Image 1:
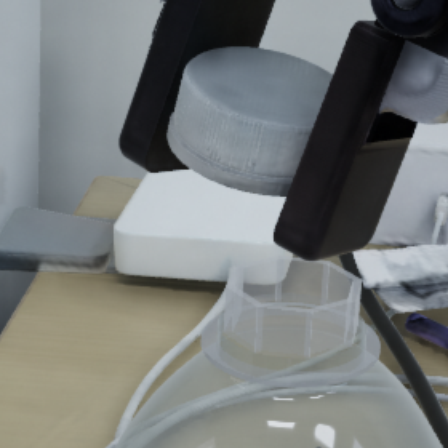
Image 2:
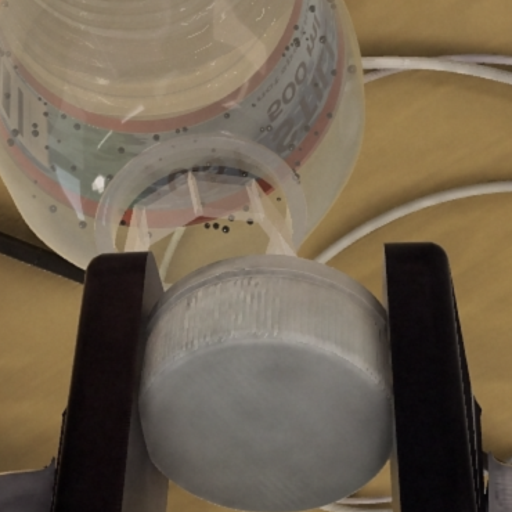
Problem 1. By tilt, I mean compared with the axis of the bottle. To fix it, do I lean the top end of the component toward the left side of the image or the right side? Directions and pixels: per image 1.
Left side
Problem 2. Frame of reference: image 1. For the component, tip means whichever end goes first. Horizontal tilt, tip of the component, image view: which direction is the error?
Left
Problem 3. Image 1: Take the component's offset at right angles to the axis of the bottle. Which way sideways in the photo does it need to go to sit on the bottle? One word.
right
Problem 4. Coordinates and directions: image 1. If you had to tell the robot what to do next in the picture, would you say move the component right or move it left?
I'd say move it right.
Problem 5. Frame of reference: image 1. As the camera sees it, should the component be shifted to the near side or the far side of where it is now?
the far side
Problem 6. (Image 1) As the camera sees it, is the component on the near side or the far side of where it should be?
the near side
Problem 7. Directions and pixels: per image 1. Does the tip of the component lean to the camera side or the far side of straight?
It leans to the far side, by 8°.
